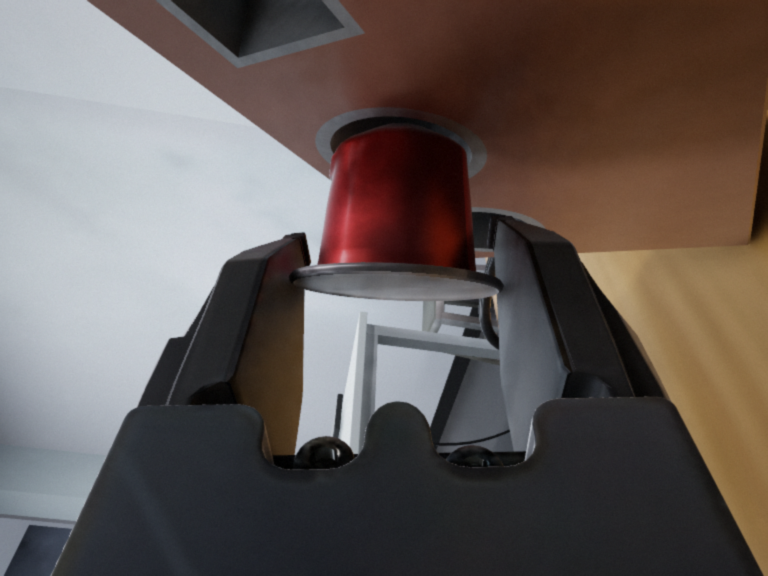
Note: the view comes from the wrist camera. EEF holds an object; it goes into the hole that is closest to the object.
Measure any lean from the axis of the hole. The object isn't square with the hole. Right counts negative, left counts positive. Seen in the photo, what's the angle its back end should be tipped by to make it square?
4°
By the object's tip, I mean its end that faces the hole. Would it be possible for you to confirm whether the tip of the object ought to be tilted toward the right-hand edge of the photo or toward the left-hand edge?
It ought to be tilted toward the right-hand edge.
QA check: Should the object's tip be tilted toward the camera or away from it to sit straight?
The tip should be tilted 6° away from the camera.
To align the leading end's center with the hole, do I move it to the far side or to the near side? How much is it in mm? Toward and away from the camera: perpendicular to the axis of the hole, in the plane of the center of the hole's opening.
10.9 mm to the far side
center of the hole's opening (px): (400, 153)
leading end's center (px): (402, 135)
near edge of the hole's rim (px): (404, 117)
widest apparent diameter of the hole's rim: 141 px
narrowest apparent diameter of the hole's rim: 65 px
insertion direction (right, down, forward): [0.11, -0.97, 0.23]
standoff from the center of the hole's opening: 1.8 mm
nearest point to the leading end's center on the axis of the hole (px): (399, 162)
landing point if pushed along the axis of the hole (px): (403, 126)
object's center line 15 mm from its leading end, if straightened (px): (393, 213)
